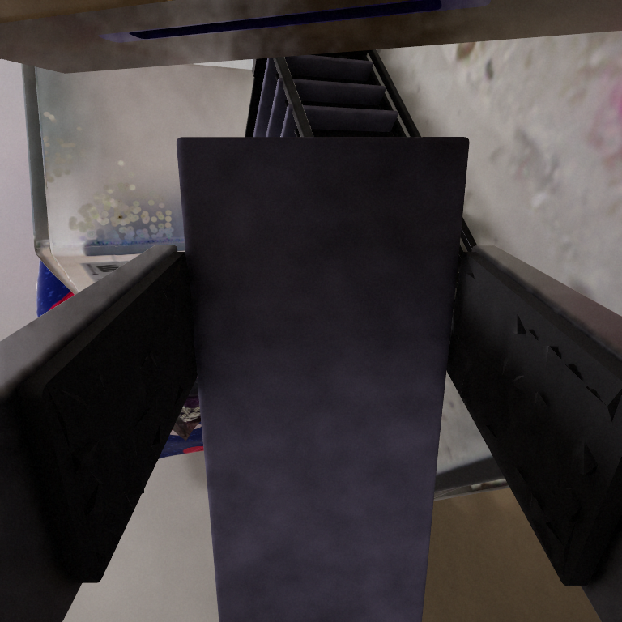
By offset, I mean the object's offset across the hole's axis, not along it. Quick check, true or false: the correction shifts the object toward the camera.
True
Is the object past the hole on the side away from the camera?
Yes
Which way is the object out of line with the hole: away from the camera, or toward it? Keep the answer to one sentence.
It is out of line away from the camera.
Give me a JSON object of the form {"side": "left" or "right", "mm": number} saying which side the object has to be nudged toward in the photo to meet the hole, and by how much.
{"side": "left", "mm": 8}
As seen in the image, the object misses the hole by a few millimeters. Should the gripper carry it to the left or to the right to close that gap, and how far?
To the left, 8 mm
